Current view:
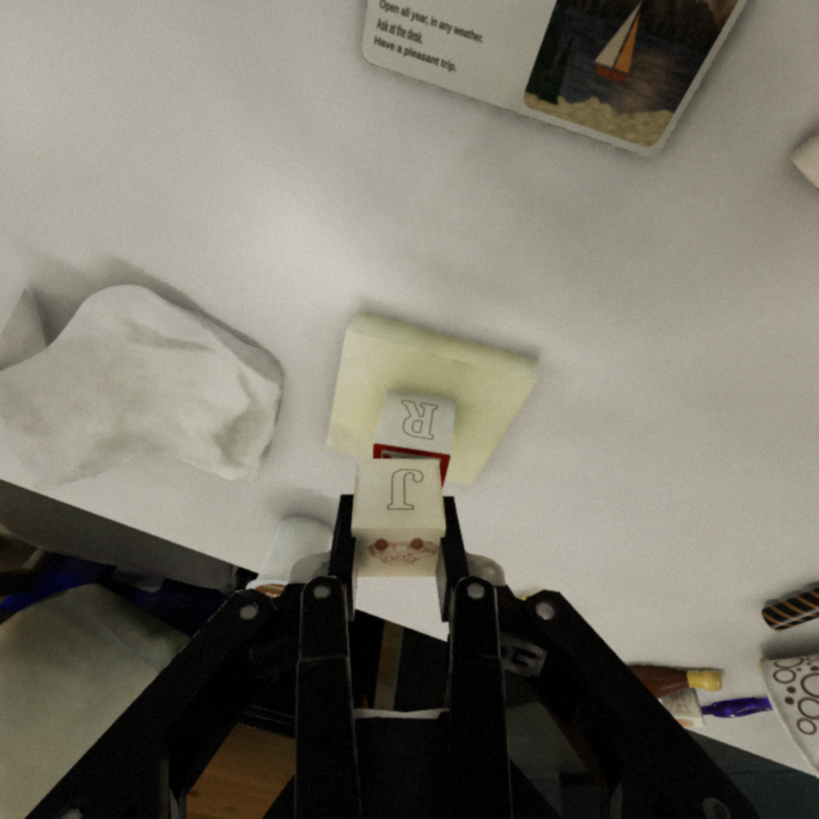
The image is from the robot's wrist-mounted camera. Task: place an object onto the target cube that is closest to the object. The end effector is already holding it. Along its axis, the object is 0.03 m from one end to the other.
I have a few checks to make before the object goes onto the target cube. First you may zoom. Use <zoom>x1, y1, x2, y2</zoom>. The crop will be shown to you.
<zoom>300, 390, 500, 590</zoom>
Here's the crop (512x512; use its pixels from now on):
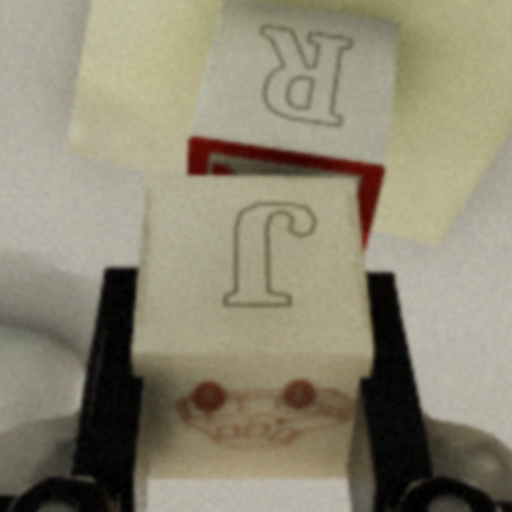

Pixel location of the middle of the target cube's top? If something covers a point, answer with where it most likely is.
(278, 210)

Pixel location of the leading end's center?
(248, 241)

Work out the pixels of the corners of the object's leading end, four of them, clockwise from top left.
(146, 171), (354, 174), (339, 303), (151, 302)

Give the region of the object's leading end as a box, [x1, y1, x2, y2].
[146, 171, 354, 303]

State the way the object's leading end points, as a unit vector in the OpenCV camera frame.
[-0.03, -0.63, 0.78]

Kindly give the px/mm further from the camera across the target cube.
3.9

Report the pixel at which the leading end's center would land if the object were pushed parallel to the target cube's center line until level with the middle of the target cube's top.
(254, 208)

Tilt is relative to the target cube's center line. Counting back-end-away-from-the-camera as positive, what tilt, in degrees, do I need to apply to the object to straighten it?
7 degrees

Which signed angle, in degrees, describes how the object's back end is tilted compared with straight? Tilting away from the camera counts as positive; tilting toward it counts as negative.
-7°

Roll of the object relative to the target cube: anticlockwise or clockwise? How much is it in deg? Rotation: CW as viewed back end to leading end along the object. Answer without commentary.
Anticlockwise, 3 degrees

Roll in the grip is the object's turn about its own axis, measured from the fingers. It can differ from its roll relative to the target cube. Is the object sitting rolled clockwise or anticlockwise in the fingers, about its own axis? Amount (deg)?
0 degrees

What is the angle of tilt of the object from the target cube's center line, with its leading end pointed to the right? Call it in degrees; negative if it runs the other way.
-9

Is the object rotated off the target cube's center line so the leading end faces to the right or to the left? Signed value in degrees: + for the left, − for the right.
9
